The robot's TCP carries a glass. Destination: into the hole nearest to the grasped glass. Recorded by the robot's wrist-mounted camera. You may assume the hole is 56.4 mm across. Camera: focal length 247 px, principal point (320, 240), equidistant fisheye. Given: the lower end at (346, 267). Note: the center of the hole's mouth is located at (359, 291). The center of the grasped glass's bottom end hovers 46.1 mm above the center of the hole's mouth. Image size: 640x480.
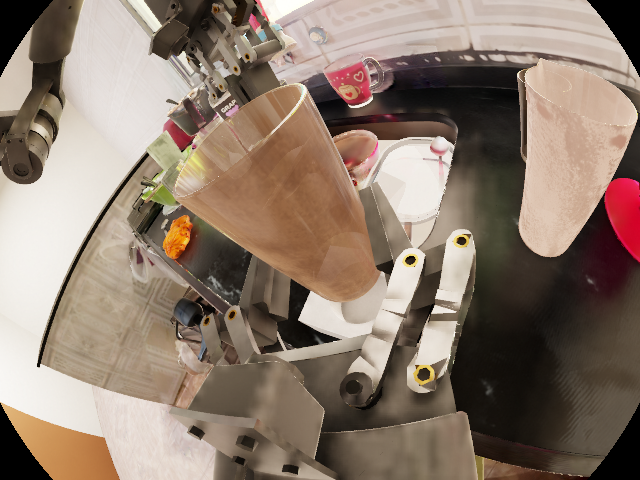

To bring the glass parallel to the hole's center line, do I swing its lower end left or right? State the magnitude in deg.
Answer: 1 deg left
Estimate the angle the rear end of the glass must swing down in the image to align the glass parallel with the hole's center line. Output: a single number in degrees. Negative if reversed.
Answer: 0
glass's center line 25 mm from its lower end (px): (330, 248)
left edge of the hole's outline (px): (329, 297)
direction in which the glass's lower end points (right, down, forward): [0.46, 0.53, 0.72]
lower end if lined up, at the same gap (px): (338, 266)
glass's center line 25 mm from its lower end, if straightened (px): (331, 248)
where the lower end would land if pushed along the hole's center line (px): (366, 292)
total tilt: 1 deg
